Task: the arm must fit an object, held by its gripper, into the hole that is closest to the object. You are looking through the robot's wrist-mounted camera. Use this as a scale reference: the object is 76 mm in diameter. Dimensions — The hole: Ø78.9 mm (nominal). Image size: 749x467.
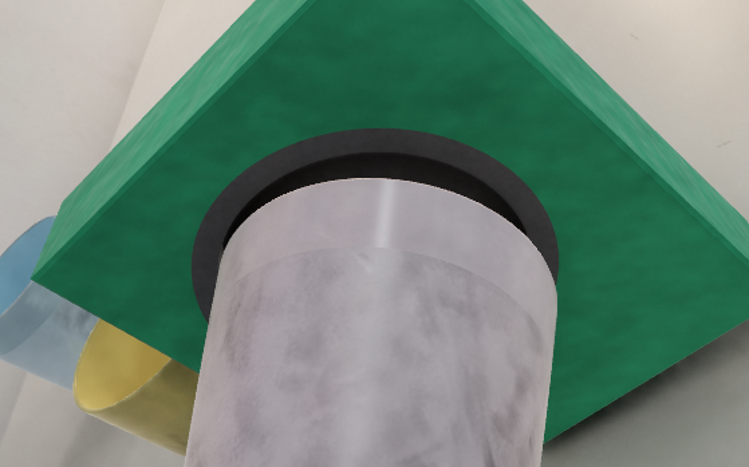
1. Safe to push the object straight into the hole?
Not yet. Tilt the object's back end 8° to the right and 5° nearer to the camera, pivoting on its leading end. Move the object 0.002 m to the left and 0.013 m further from the camera. Then slide it straight in.

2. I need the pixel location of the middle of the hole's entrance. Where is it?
(376, 280)

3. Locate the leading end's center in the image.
(386, 302)

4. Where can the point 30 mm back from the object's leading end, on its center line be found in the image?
(370, 415)

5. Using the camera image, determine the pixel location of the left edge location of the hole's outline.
(218, 285)

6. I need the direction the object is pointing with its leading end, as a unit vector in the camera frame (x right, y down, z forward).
[0.09, -0.68, 0.73]

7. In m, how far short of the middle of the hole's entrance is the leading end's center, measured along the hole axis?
0.021 m

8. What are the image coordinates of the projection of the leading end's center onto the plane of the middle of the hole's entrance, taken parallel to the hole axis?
(384, 242)

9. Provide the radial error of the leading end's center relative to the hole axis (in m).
0.013 m
